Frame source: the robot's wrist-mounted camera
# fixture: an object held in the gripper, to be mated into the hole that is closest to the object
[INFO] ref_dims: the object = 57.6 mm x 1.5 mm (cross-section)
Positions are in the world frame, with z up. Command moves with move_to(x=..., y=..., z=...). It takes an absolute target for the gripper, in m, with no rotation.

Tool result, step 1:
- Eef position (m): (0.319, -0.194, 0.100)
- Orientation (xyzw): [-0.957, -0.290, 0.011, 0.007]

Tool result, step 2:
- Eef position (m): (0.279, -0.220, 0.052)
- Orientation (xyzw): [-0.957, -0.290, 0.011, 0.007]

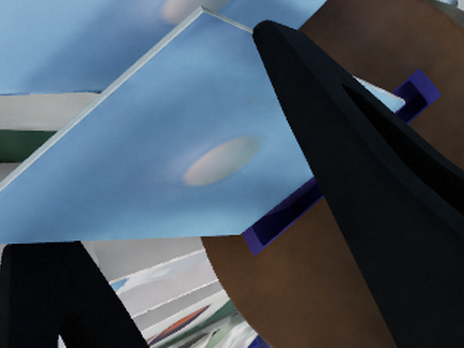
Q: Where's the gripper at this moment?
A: (0.279, -0.220, 0.052)
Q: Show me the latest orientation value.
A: [-0.957, -0.290, 0.011, 0.007]
